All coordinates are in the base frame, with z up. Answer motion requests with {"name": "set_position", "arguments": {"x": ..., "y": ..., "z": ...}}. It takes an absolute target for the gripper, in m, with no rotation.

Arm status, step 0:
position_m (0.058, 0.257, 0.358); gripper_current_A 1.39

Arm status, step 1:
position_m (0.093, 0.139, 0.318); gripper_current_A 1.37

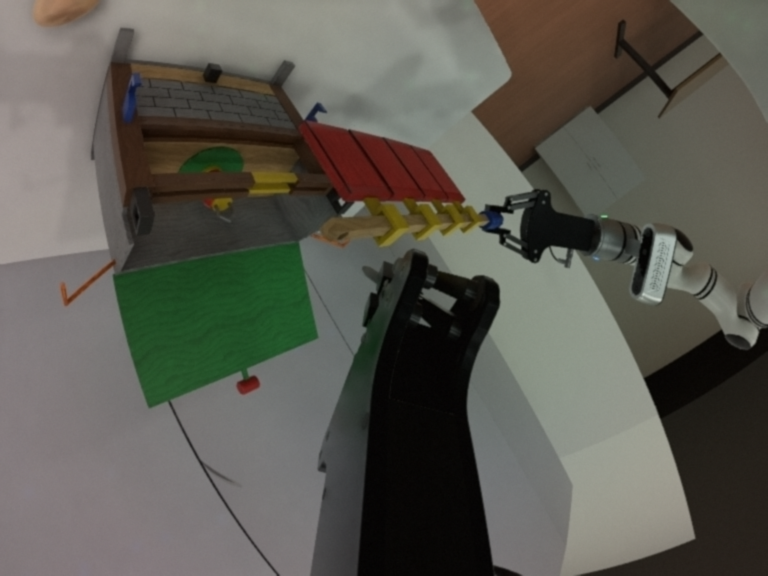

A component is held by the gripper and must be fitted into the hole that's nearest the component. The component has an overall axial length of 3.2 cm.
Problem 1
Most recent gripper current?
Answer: 1.37 A
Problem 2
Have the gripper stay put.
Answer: {"name": "set_position", "arguments": {"x": 0.093, "y": 0.139, "z": 0.318}}
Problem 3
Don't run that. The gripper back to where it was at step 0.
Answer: {"name": "set_position", "arguments": {"x": 0.058, "y": 0.257, "z": 0.358}}
